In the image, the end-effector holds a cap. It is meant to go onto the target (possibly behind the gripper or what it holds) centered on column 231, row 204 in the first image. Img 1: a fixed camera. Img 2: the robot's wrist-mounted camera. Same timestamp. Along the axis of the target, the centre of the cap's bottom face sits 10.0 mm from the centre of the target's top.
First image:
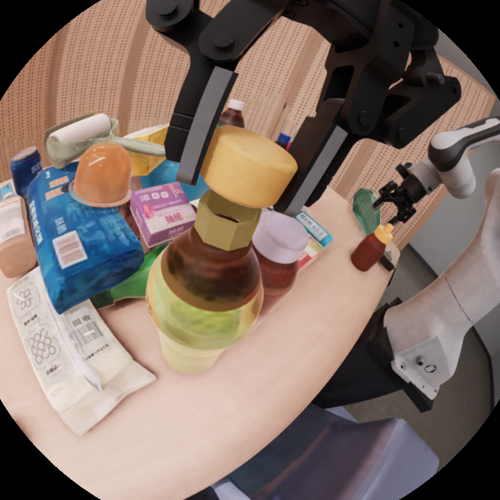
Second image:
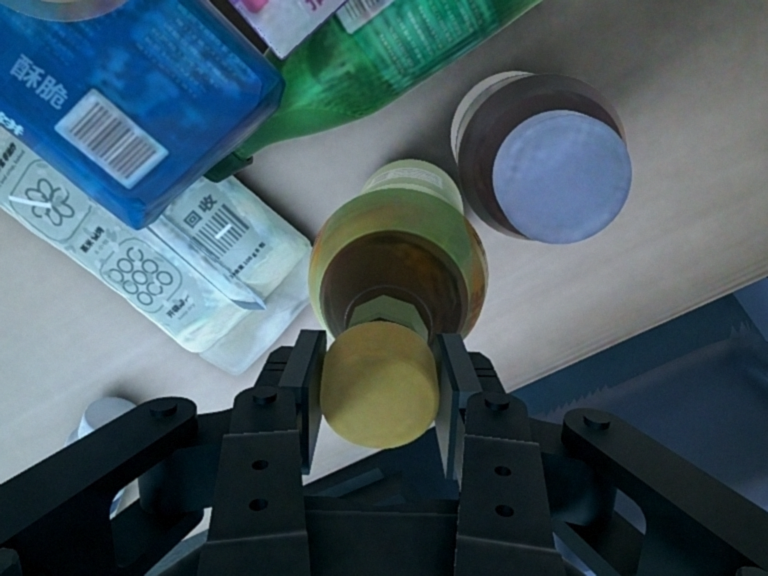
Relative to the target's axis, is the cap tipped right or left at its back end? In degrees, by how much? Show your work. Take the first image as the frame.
Leading end at (239, 181)
10 mm back along its center line: (251, 159)
If it were straight, that would be at (248, 157)
The difference has a component of 3.4 px right
At about 2.92 px/mm, that's 3.4 / 2.92 = 1.2 mm
Its back end leans asin(1.2 / 10) = 7° that way, so its leading end points left
=> right, 7°

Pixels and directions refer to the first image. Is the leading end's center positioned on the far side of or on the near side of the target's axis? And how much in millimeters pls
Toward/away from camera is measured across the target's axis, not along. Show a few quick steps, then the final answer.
The first image: leading end at (239, 181), target at (231, 204)
The second image: leading end at (379, 368), target at (382, 352)
Let g be the gap along the axis, d the offset away from the first image's camera, and s the offset to the right in the first image
s ≈ 0.0 mm
In the first image it looks 8.8 mm out along the axis: 0.86 g + 0.52 d = 8.8
In the second image it looks 4.5 mm out along the axis: 0.48 g - 0.88 d + 0.03 s = 4.5
Solving: g = 10.0 mm, d = 0.4 mm
=> far side, 0.4 mm

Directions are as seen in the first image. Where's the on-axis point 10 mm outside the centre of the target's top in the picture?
(239, 182)

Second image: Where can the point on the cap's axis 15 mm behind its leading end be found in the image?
(379, 401)

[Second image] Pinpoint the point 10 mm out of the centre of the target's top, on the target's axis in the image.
(379, 369)

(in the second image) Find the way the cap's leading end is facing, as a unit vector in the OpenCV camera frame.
[-0.01, -0.43, 0.90]

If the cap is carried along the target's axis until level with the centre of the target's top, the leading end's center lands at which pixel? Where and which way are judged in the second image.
(382, 351)

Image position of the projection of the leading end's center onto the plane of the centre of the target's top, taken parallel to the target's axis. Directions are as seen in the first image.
(231, 203)

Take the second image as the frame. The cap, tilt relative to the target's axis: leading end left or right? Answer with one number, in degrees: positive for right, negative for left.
-7
